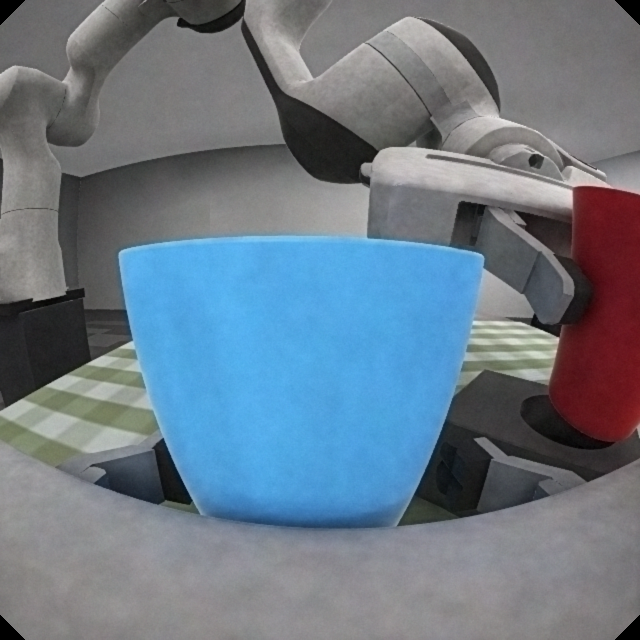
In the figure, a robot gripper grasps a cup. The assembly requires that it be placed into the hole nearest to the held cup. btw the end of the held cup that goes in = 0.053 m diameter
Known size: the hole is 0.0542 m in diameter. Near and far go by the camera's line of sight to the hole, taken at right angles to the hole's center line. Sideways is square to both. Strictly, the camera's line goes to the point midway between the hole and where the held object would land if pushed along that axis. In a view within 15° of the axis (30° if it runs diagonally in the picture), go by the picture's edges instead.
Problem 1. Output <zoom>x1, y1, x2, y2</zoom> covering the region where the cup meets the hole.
<zoom>290, 200, 640, 550</zoom>
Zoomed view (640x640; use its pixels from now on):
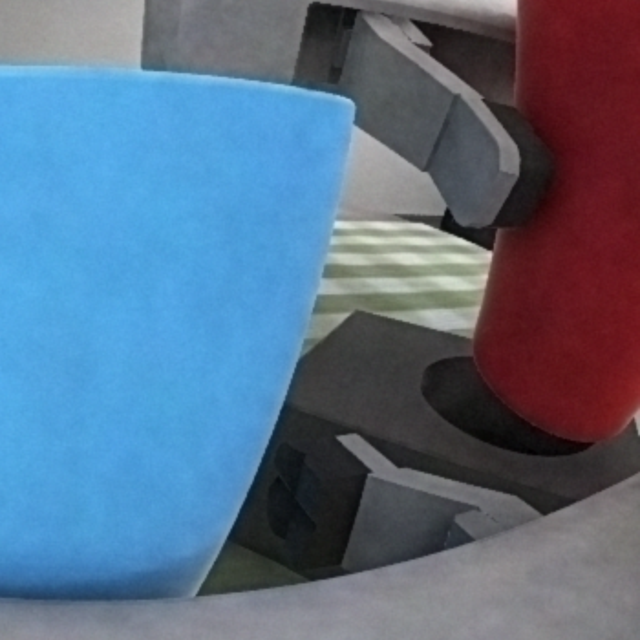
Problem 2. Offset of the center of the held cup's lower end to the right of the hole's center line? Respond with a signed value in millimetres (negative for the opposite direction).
8
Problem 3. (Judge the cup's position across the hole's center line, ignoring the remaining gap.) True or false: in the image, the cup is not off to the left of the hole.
True
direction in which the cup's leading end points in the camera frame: [-0.01, 0.91, 0.41]
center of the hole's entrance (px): [512, 398]
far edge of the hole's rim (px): [526, 364]
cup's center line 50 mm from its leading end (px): [631, 172]
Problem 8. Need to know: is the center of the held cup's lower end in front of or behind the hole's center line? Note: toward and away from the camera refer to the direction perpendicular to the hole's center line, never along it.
in front
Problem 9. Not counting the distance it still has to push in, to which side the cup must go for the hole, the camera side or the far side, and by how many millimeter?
To the far side, 7 mm.
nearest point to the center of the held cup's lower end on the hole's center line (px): [525, 359]
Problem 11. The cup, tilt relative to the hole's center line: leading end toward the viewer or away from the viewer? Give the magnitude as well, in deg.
away, 8°
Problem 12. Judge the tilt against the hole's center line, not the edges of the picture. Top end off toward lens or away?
toward
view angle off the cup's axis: 63°
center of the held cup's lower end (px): [551, 377]
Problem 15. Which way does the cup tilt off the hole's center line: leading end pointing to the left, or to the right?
left
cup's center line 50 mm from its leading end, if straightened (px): [595, 159]
